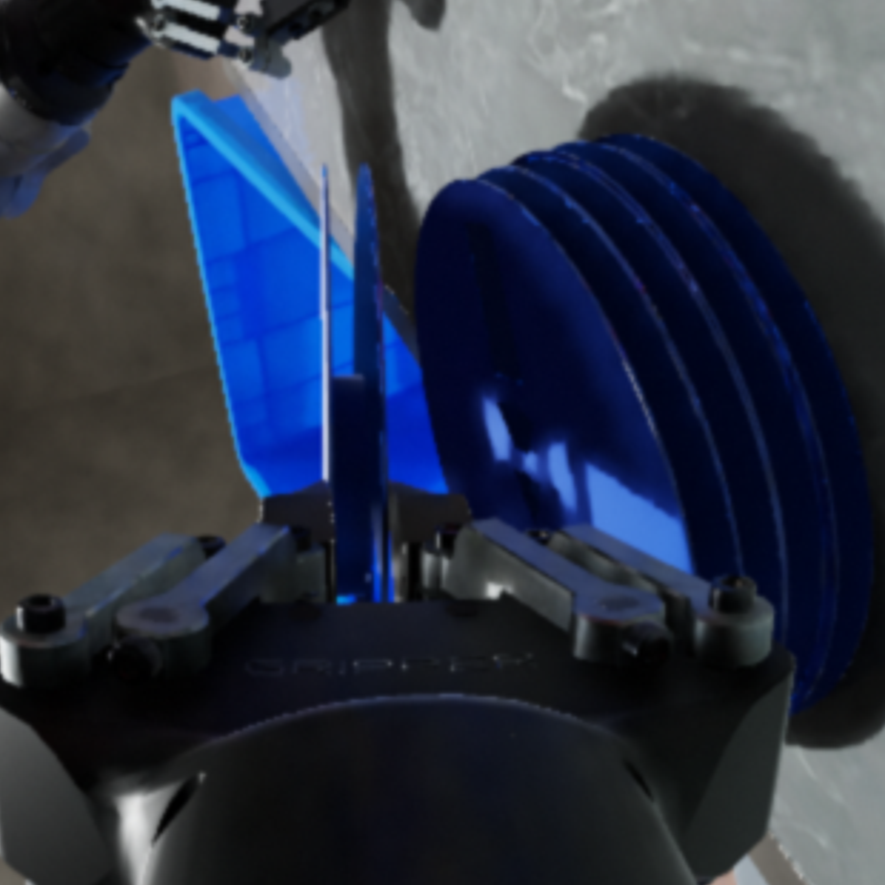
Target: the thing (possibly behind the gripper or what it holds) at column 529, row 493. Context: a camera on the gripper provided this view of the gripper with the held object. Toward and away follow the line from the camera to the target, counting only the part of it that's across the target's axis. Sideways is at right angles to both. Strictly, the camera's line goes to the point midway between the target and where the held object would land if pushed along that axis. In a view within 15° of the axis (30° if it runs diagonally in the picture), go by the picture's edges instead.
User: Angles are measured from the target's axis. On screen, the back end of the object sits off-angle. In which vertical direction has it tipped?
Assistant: Up

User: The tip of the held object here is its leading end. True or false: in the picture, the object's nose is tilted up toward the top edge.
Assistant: False

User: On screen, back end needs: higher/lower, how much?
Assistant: Lower, 16°

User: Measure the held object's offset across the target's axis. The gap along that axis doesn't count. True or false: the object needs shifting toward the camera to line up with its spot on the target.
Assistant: True

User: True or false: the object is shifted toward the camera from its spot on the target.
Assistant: False

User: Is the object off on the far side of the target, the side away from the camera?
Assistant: Yes

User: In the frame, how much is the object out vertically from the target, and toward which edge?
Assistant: 15.9 mm, toward the top edge

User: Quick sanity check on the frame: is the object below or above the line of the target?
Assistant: Above

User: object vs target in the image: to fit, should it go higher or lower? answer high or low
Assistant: low

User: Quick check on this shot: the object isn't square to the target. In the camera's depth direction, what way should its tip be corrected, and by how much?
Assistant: Away from the camera, 7°

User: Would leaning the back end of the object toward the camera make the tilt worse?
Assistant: No

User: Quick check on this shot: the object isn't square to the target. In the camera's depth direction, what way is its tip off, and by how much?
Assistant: Toward the camera, 7°
